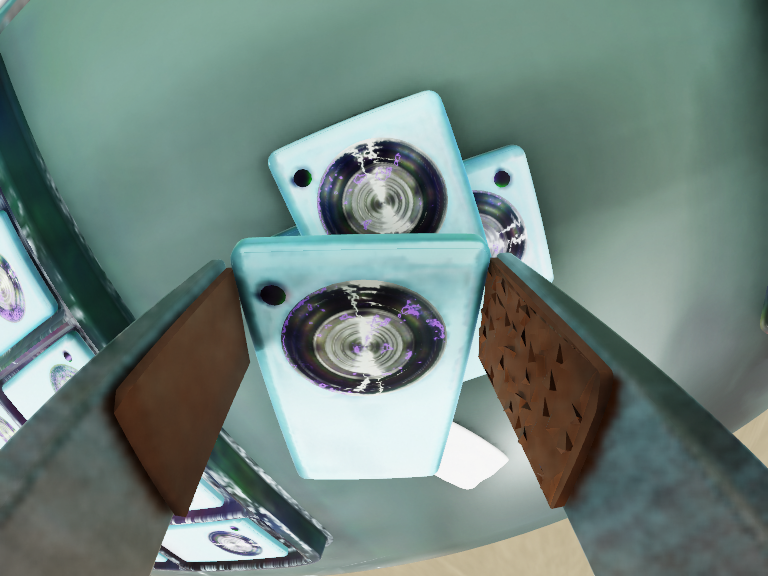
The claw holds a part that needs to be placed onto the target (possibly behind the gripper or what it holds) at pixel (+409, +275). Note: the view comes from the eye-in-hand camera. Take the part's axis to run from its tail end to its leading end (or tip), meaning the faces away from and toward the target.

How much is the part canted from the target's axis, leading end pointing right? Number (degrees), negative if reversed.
-1

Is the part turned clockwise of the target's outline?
Yes.

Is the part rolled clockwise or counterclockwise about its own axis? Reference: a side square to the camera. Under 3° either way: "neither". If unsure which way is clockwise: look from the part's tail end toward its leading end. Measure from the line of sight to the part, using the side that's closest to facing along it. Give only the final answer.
neither

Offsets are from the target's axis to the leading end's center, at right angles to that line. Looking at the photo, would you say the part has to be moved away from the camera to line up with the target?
No

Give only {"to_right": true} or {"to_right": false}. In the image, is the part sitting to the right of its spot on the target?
{"to_right": false}

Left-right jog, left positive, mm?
-16 mm

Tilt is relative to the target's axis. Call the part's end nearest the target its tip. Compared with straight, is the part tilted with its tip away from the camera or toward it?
It's tilted with its tip toward the camera.

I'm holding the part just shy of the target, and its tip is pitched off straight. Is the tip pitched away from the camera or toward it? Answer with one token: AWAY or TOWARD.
TOWARD

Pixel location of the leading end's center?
(364, 388)

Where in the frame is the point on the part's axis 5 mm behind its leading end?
(364, 401)

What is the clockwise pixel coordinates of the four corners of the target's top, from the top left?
(265, 159), (436, 91), (516, 365), (388, 407)

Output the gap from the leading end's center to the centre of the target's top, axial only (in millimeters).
27

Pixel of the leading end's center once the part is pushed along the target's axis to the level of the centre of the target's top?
(365, 338)

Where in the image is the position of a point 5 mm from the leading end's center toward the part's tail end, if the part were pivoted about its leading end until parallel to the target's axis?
(364, 399)
